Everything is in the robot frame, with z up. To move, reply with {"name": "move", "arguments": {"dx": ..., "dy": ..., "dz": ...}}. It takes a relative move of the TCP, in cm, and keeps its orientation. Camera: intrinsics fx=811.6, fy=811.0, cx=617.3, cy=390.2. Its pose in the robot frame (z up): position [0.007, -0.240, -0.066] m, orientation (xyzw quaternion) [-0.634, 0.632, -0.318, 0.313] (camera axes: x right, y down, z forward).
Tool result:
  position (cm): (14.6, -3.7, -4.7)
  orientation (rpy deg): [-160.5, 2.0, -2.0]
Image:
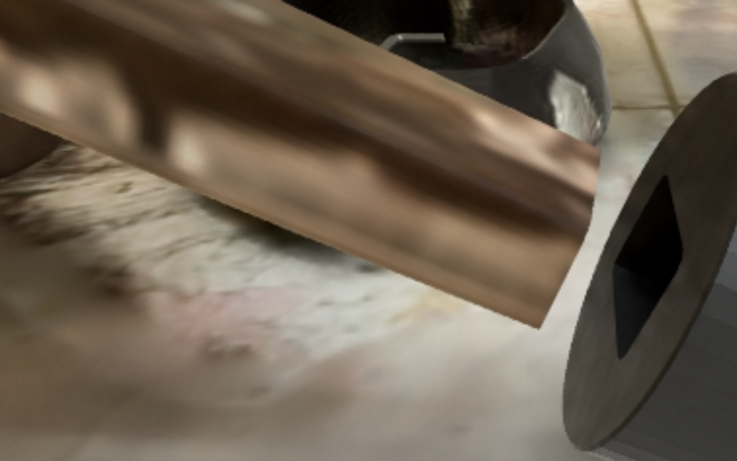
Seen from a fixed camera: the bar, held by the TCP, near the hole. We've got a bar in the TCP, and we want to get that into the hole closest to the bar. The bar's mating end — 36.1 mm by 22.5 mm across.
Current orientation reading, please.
[-160.5, 2.0, -2.0]

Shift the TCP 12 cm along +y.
{"name": "move", "arguments": {"dx": 0.0, "dy": 12.0, "dz": 0.0}}
